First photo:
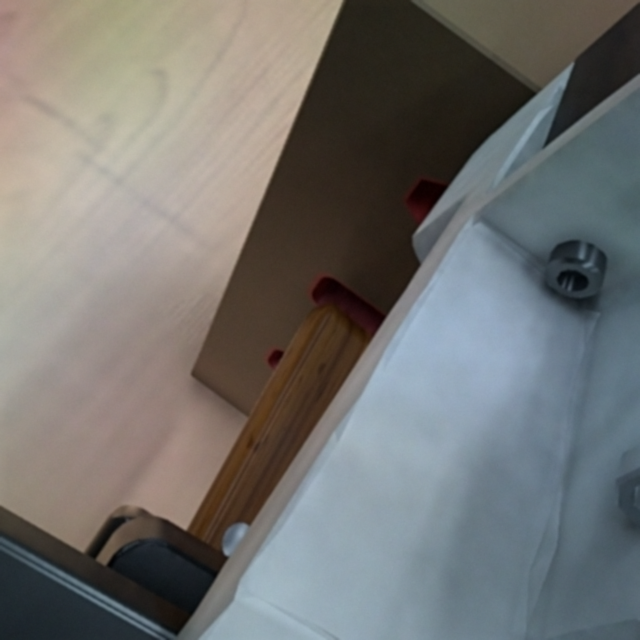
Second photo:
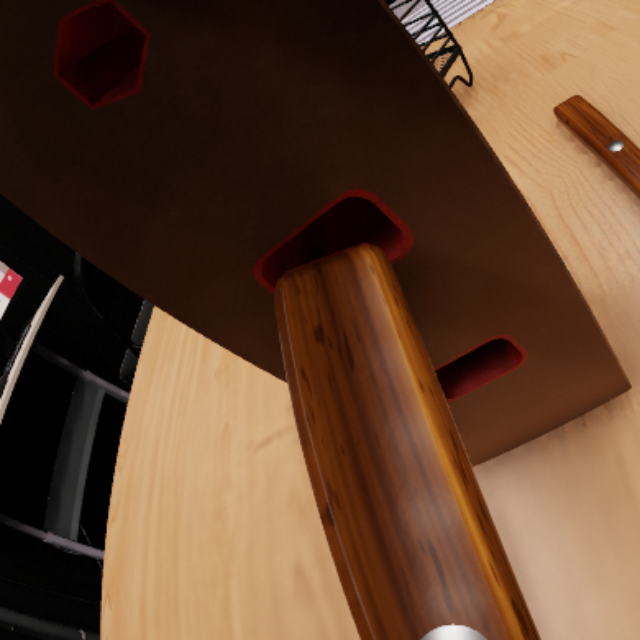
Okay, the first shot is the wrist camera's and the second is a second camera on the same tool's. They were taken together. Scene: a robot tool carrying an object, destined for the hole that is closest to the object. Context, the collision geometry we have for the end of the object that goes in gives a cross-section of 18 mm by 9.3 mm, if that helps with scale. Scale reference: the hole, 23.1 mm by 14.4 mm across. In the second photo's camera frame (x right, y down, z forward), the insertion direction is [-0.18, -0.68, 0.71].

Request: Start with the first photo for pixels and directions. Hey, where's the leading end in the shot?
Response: [350, 319]

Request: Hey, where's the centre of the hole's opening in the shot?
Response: [355, 314]

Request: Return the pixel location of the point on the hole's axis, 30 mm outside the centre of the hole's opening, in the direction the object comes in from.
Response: [286, 412]

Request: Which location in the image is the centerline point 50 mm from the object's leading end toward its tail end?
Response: [242, 513]

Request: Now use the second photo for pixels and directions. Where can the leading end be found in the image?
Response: [329, 266]

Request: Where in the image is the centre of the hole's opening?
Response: [331, 257]

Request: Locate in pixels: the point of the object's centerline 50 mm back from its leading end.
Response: [439, 606]

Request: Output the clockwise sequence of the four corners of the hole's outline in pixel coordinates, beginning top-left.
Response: [251, 271], [358, 187], [415, 245], [311, 314]

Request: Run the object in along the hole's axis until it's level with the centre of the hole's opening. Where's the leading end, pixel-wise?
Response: [329, 257]

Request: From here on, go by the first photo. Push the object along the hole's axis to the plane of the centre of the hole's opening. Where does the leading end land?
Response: [355, 313]

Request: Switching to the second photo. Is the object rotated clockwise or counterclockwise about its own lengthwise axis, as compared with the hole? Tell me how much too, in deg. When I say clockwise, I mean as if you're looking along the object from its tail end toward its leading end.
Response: Clockwise, 24°

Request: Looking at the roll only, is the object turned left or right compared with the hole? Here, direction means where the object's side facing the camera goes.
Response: Right

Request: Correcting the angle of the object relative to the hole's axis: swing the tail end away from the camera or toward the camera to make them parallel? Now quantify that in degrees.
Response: Toward, 1°

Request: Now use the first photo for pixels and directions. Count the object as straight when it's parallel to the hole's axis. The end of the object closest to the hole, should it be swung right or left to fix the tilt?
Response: It should be swung right.

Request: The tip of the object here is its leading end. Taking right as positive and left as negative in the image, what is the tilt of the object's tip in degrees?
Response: -6°
